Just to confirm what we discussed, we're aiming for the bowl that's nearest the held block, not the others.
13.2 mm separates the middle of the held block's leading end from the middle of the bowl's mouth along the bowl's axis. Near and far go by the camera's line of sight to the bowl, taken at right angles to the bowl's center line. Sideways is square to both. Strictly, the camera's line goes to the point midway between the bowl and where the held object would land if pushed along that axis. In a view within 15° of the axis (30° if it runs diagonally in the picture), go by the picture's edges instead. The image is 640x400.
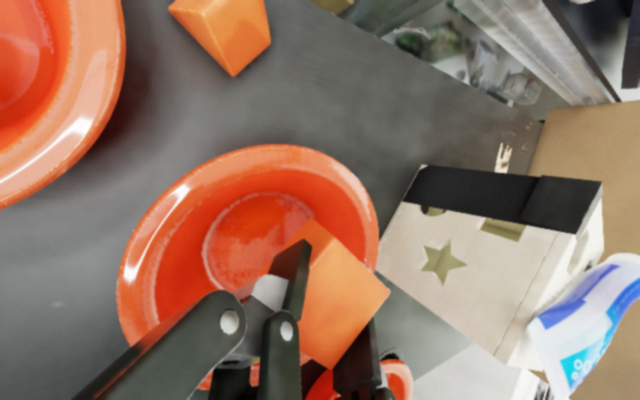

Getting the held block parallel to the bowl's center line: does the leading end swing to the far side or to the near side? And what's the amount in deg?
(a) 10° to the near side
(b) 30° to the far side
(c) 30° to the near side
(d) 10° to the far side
a
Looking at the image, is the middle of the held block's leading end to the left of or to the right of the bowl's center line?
Right
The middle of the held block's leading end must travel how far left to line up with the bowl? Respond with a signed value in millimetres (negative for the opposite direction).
+14.9
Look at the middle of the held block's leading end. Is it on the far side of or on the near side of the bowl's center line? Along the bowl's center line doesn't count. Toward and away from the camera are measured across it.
Near side
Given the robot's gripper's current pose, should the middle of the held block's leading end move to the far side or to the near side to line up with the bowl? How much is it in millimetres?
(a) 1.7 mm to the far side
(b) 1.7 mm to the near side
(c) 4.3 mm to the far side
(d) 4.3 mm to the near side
c
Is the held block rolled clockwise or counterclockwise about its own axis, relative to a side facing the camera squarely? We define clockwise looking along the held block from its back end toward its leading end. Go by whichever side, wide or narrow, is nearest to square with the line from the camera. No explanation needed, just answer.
Counterclockwise
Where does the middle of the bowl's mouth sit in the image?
(287, 274)
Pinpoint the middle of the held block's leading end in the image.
(309, 265)
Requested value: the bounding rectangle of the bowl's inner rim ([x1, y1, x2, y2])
[153, 169, 370, 370]
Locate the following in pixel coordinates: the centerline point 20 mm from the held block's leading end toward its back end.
(320, 280)
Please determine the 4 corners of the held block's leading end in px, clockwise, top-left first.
(310, 216), (353, 258), (308, 312), (257, 274)
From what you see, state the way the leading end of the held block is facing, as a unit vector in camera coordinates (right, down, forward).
[-0.36, -0.12, 0.93]
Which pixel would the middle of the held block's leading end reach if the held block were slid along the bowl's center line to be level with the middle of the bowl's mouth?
(301, 256)
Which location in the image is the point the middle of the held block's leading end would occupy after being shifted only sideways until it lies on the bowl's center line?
(294, 285)
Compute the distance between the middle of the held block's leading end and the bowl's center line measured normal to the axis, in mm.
15.5
